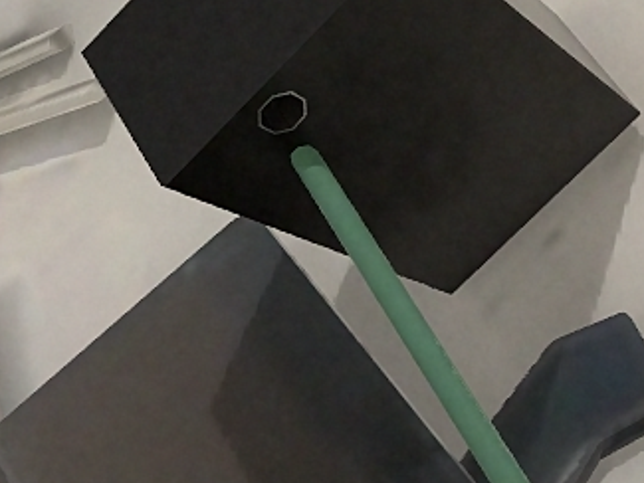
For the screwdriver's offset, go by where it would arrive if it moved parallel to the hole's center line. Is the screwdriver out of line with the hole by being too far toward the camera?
No

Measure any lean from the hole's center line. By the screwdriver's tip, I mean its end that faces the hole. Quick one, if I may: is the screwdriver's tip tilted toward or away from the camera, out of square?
Away
